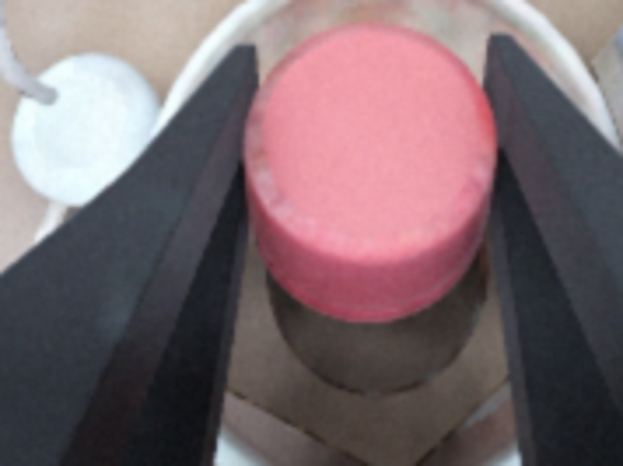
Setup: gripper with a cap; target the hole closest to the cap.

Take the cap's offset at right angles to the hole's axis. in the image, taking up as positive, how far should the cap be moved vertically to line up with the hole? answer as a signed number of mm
-6.5 mm

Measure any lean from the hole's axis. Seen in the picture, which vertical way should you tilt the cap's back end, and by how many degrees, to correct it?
Down, 17.2°

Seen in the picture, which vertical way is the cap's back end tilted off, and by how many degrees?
Up, 17.2°

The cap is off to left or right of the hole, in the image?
Left
